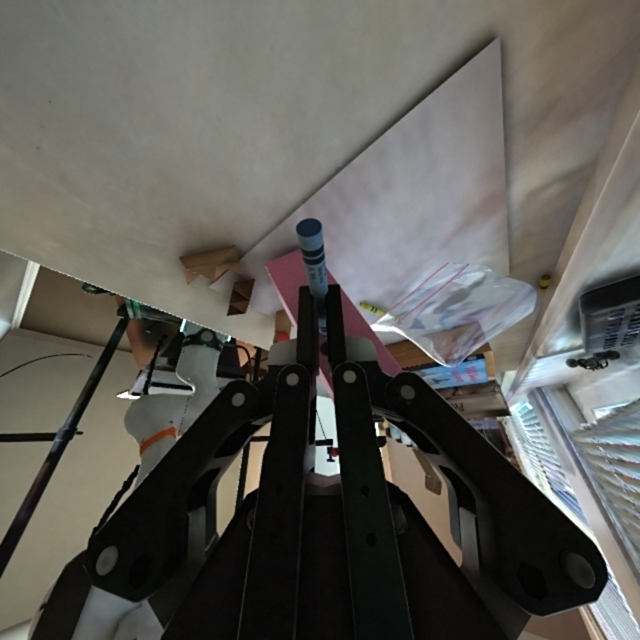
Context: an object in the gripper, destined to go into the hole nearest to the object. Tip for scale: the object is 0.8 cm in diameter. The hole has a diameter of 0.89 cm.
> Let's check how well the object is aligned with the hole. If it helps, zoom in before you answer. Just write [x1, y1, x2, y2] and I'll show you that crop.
[290, 260, 390, 360]
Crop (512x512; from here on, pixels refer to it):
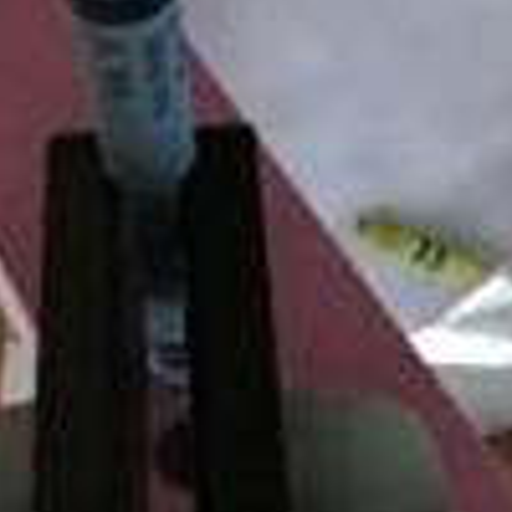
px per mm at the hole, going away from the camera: 6.9
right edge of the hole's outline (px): [226, 449]
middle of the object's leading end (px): [188, 393]
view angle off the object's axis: 21.7 degrees
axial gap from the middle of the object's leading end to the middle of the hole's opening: 3.7 mm
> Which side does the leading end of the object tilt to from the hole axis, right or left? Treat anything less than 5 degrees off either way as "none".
none
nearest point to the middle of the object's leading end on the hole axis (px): [192, 443]
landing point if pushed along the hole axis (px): [189, 405]
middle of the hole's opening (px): [193, 453]
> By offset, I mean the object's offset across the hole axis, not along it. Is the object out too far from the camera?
Yes
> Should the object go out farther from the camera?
No
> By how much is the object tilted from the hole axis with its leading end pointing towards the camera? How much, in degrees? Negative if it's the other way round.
-3.3
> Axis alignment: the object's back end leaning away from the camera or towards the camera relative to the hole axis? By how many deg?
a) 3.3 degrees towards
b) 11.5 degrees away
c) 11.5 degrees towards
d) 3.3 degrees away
a
